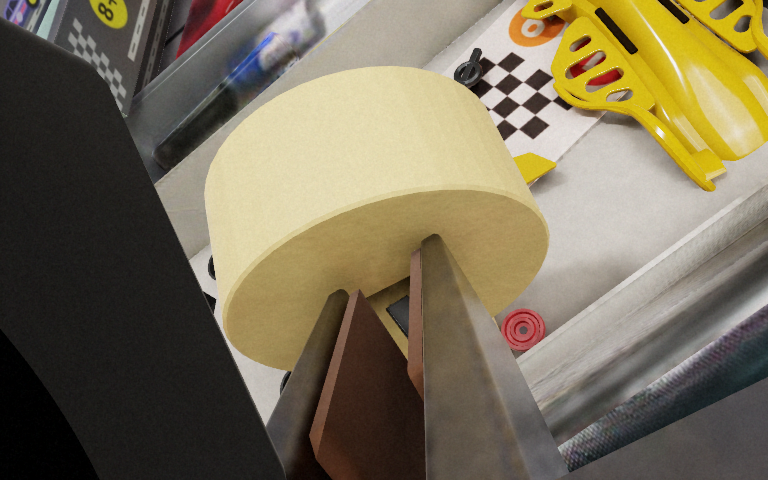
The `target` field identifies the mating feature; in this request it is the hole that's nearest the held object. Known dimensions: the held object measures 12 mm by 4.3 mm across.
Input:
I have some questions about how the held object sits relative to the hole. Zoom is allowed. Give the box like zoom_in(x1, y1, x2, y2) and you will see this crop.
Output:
zoom_in(310, 140, 530, 360)
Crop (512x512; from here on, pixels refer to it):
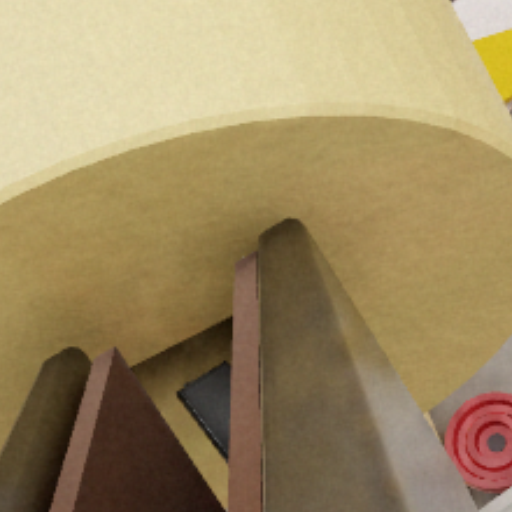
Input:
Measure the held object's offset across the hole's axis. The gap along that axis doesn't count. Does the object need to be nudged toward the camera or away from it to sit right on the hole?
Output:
Away from it
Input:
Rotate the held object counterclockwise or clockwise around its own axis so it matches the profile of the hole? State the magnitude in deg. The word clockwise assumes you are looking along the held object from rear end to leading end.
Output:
25° counterclockwise
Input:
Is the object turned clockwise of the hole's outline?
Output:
Yes.
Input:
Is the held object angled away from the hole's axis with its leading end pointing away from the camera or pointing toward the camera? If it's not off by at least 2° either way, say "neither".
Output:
Toward
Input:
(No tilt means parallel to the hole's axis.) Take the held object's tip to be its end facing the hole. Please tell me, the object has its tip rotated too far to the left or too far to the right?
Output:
Too far to the left.
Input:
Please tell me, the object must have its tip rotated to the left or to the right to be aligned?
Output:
To the right.
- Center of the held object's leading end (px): [235, 363]
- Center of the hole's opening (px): [193, 367]
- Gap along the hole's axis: 3.1 mm
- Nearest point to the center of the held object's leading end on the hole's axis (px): [203, 397]
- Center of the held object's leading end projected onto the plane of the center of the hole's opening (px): [225, 332]
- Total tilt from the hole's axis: 11°
